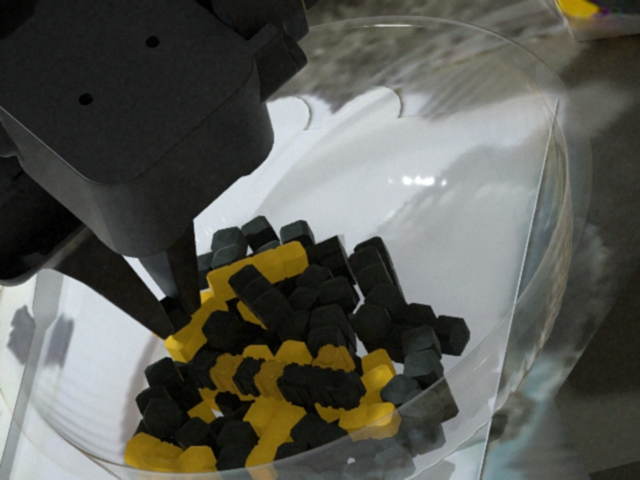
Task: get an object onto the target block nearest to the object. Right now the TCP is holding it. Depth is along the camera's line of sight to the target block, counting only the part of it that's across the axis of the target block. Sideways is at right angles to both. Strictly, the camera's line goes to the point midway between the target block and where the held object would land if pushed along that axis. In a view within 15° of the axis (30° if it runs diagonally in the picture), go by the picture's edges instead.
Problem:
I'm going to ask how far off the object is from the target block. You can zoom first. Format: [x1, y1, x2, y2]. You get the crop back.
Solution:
[80, 270, 230, 420]
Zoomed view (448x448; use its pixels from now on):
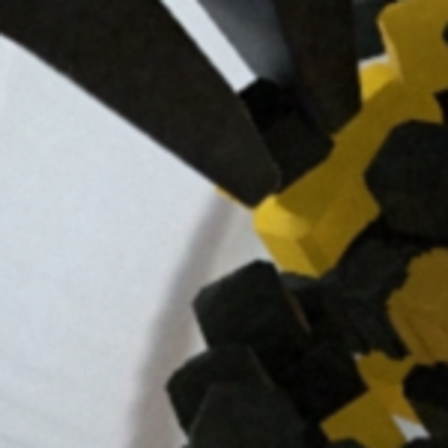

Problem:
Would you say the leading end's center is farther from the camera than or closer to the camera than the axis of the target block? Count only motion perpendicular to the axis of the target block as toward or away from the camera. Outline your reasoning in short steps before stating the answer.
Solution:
Leading end at (288, 157), target block at (331, 143)
Gap along the axis ≈ 3.3 mm
Pushed straight on, it lands at (303, 180)
Its miss has a component of 16.4 px closer to the camera
Scale that way ≈ 6.92 px/mm
Offset = 16.4 / 6.92 = 2.4 mm
=> Closer

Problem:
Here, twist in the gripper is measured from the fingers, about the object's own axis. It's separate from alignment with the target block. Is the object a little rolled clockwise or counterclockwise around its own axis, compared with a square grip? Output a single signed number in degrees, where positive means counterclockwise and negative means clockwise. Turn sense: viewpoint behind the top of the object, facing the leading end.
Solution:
-13

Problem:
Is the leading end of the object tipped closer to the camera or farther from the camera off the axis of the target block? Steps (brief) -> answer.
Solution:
If it were straight, the object would be seen about 50° from end-on
It's seen about 58° from end-on
Its top leans 58 - 50 = 8° farther from the camera, so its leading end points closer to the camera
=> Closer

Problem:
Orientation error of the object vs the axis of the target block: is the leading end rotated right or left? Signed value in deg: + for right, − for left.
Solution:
2

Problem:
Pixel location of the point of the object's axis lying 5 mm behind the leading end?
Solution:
(261, 119)

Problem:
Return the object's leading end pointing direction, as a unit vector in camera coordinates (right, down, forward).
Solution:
[0.45, 0.72, 0.53]

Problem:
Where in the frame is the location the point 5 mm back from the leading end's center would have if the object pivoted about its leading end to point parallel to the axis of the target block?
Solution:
(266, 122)
